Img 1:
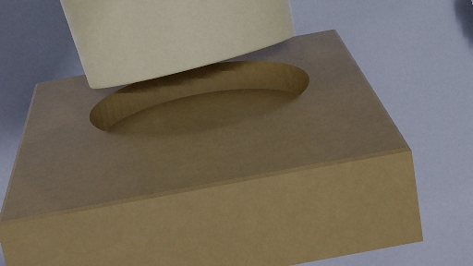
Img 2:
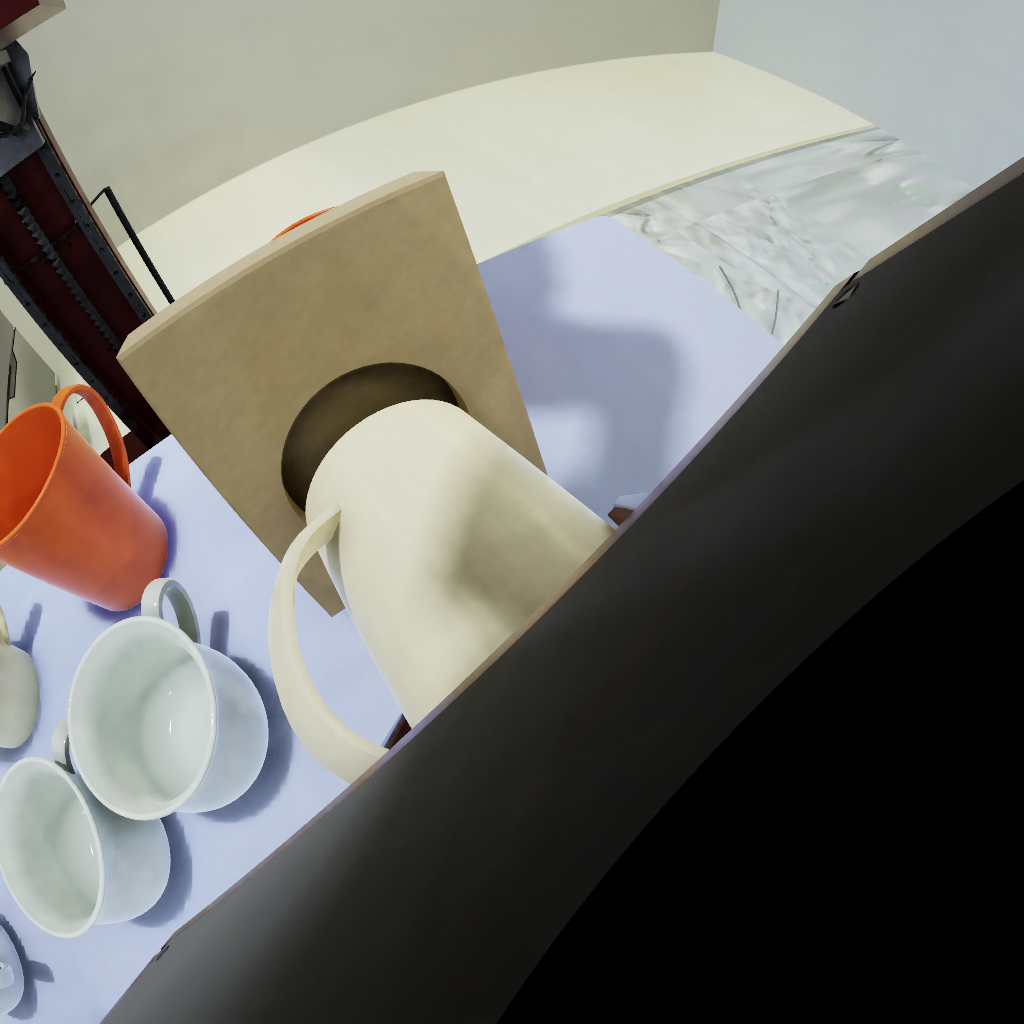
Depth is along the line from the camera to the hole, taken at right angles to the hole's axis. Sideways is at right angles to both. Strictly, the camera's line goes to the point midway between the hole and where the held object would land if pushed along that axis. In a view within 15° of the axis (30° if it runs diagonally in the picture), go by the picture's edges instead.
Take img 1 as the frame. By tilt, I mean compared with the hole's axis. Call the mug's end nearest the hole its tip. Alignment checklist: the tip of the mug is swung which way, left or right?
right
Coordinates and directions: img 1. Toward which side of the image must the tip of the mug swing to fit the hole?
Left
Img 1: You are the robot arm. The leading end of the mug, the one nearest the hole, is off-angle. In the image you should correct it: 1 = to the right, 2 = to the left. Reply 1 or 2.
2
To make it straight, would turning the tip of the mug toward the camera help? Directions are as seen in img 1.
No
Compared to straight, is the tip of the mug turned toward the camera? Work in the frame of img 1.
Yes
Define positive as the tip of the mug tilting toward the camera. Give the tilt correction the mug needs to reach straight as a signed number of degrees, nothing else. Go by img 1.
-11.4
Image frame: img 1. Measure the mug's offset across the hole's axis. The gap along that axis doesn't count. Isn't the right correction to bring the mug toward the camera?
Yes
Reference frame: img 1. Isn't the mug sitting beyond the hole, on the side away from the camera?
Yes
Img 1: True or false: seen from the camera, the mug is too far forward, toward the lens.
False
